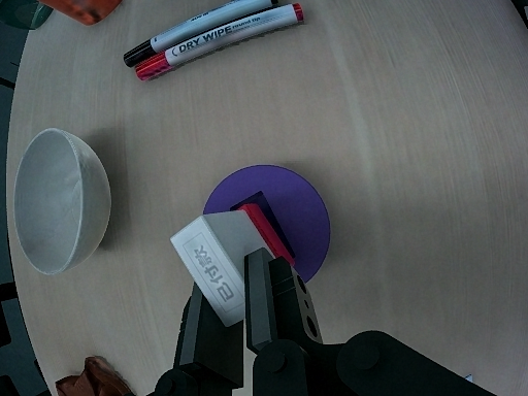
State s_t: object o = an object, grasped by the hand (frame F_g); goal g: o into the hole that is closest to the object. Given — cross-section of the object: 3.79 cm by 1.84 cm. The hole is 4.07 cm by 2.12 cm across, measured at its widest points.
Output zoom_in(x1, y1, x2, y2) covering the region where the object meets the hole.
zoom_in(140, 110, 340, 310)
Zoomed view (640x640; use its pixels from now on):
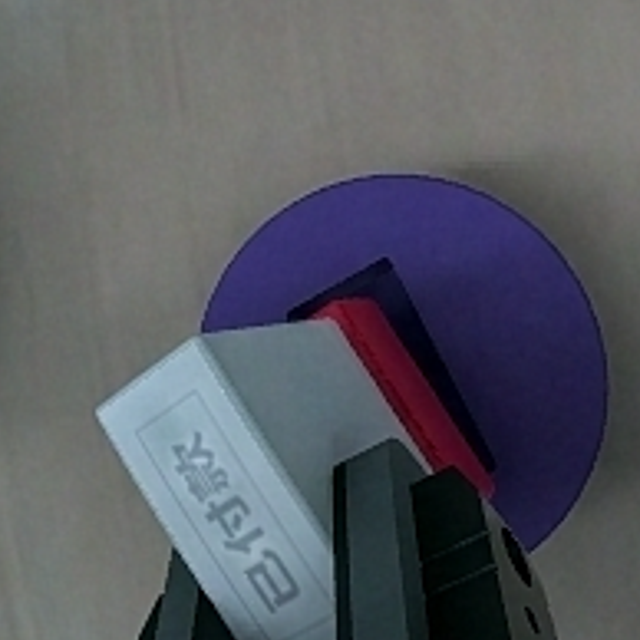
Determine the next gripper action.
Roll the object 6° clockwise, as seen from its back end. Shift the object 0.49 cm up in the image. Then guide it straight in.
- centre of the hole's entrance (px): (388, 389)
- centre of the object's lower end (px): (389, 420)
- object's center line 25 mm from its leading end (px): (349, 447)
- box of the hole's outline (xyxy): [284, 255, 498, 520]
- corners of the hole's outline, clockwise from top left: (284, 313), (387, 255), (498, 468), (390, 520)
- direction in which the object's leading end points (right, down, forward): [0.22, 0.00, 0.98]
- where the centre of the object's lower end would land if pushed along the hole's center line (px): (393, 418)
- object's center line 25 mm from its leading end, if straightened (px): (347, 442)
